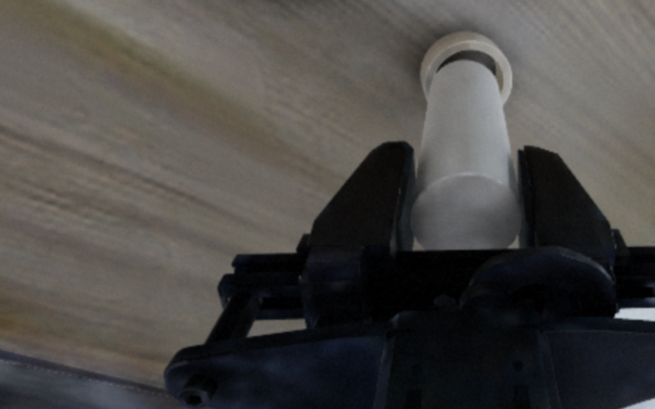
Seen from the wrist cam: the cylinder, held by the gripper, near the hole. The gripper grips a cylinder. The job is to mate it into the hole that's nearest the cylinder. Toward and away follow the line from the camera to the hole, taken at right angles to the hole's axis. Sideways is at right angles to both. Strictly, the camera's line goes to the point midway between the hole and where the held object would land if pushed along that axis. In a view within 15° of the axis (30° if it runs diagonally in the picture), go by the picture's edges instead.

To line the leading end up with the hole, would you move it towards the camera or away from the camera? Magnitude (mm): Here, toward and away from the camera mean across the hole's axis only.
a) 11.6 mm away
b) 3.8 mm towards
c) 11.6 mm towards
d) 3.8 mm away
d
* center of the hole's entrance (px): (469, 84)
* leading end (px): (464, 92)
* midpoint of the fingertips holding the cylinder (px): (466, 178)
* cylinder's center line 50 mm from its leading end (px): (465, 148)
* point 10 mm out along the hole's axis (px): (473, 93)
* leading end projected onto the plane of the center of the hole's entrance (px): (459, 81)
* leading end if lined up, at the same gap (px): (475, 96)
